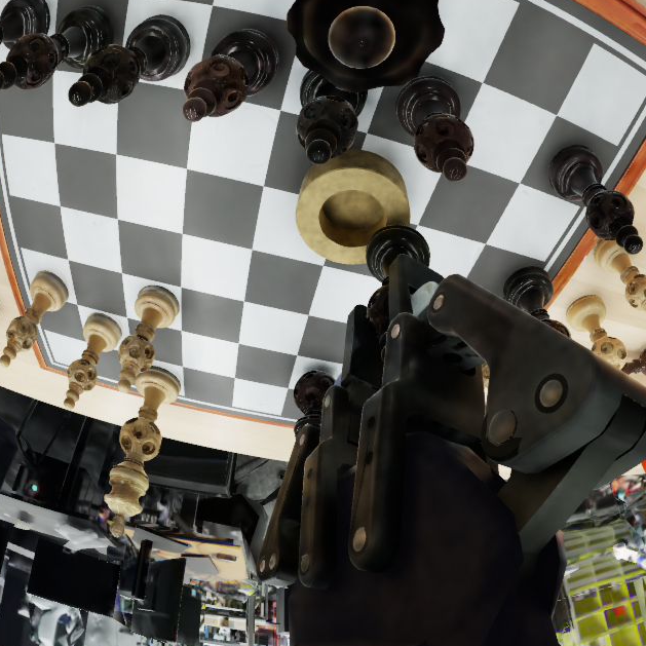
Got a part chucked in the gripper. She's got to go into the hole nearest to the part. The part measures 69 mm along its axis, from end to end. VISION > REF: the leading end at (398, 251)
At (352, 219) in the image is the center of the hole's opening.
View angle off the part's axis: 30°
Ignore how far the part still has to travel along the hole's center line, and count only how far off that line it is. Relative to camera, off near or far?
Far
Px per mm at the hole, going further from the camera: 1.9
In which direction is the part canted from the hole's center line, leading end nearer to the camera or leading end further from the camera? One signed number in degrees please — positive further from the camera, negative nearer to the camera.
7
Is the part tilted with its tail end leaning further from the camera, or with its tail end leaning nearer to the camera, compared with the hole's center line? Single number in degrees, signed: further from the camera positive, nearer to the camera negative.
-7
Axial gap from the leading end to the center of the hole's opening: 9 mm
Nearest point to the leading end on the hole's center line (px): (352, 231)
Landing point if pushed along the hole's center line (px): (396, 240)
